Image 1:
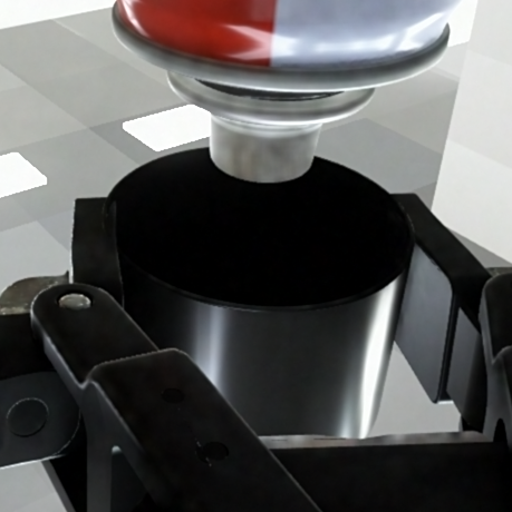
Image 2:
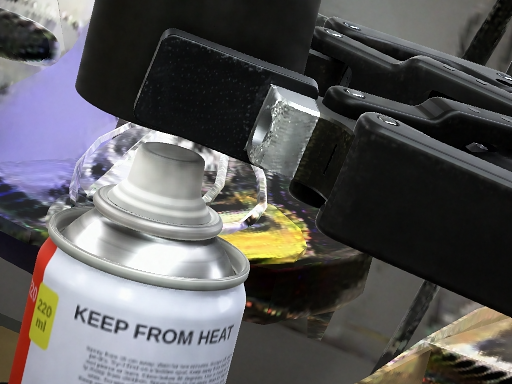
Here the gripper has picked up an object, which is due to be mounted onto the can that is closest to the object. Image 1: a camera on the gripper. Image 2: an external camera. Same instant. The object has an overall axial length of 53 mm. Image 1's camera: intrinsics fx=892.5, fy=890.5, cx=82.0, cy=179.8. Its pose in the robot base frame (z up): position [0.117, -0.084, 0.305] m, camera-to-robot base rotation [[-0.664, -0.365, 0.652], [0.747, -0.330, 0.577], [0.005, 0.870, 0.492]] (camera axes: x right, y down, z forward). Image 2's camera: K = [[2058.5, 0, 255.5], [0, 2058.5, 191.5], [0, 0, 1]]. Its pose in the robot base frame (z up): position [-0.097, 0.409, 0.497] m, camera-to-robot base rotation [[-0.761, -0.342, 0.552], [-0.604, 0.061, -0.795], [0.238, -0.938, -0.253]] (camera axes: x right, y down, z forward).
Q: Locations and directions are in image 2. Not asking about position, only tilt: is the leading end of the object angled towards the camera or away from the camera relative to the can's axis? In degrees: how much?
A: away, 0.8°

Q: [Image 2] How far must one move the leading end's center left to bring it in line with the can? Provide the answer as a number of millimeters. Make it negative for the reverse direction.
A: 0
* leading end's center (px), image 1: (254, 215)
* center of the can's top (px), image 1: (260, 160)
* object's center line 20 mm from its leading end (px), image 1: (246, 307)
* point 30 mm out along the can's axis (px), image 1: (245, 304)
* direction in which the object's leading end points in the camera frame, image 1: [-0.02, -0.87, -0.50]
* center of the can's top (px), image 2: (172, 151)
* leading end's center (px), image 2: (182, 109)
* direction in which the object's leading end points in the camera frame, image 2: [-0.23, 0.94, 0.27]
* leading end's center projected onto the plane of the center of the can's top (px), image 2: (172, 151)
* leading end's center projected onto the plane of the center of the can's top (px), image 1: (260, 160)
